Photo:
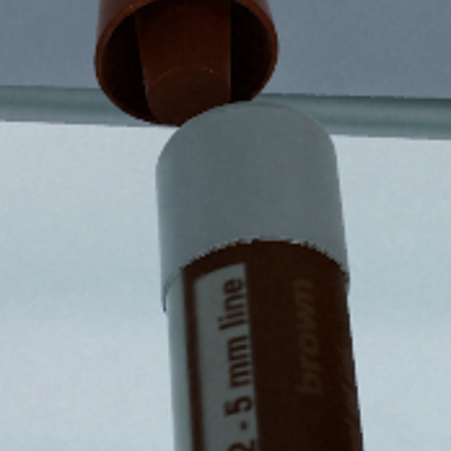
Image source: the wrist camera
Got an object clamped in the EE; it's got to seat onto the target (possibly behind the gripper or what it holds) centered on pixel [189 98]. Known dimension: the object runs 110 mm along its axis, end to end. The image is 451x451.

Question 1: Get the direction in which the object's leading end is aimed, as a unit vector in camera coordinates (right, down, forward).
[0.02, -0.88, 0.48]

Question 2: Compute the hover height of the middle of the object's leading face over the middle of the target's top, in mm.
7.5

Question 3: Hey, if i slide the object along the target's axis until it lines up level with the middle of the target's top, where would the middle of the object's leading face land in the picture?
(238, 104)

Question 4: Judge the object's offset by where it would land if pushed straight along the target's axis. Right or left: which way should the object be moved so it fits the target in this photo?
left

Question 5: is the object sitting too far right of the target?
yes

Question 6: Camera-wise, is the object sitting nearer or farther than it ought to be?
farther

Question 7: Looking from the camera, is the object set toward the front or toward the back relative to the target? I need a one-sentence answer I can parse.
It is set toward the back.

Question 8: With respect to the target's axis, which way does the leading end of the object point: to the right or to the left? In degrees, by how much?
1° right

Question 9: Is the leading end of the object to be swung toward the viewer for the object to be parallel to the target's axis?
no

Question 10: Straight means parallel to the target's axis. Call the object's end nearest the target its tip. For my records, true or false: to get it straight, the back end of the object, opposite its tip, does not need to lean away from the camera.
True
